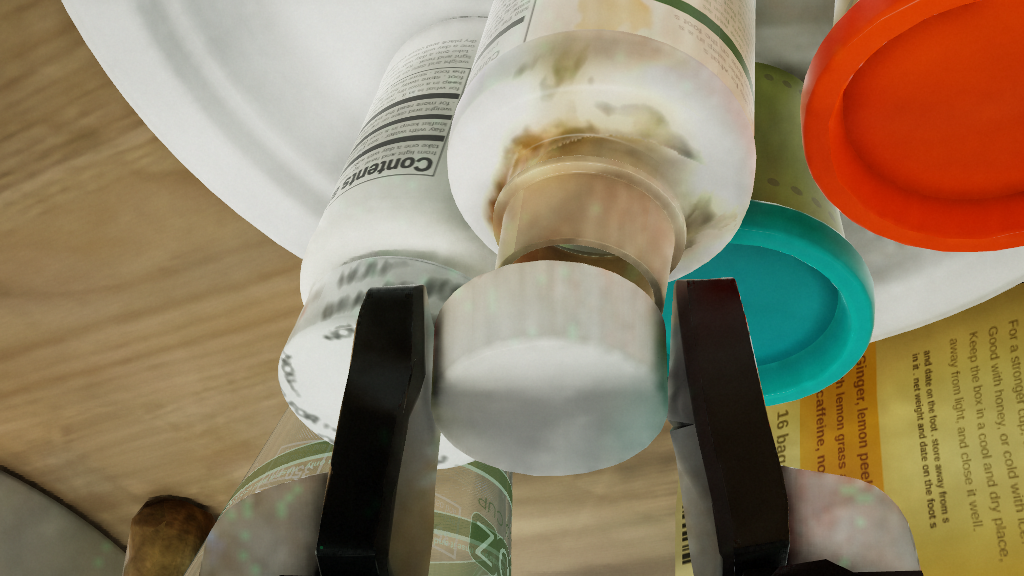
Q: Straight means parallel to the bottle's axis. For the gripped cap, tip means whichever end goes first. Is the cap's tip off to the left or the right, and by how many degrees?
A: The left, 8°

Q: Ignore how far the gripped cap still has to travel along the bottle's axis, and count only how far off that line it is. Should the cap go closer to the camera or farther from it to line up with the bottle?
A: Farther

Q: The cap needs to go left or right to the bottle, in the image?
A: Right

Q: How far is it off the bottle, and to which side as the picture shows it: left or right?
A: 2.4 mm to the left

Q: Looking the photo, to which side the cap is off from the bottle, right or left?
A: Left
